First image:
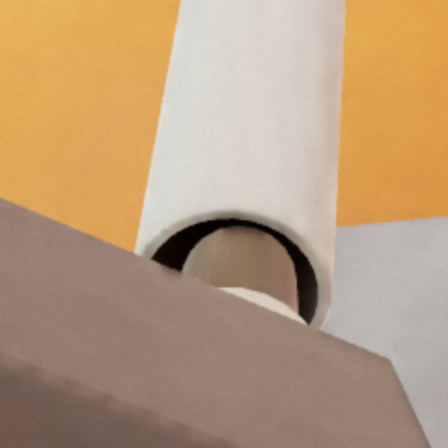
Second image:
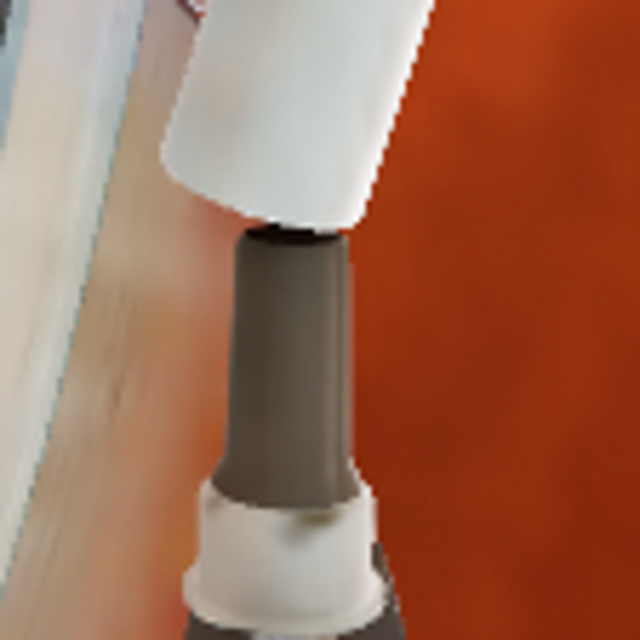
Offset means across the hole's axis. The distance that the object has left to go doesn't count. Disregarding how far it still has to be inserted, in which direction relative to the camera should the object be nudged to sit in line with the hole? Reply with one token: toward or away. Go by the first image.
away

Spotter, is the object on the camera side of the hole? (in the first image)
Yes

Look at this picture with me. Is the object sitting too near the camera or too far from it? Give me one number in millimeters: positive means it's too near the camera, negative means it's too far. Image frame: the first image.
+3.3 mm

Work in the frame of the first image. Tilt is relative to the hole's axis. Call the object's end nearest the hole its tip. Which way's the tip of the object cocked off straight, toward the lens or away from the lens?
Away

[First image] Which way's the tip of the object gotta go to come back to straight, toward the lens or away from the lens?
Toward

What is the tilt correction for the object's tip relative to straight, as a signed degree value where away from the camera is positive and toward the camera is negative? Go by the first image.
-16°
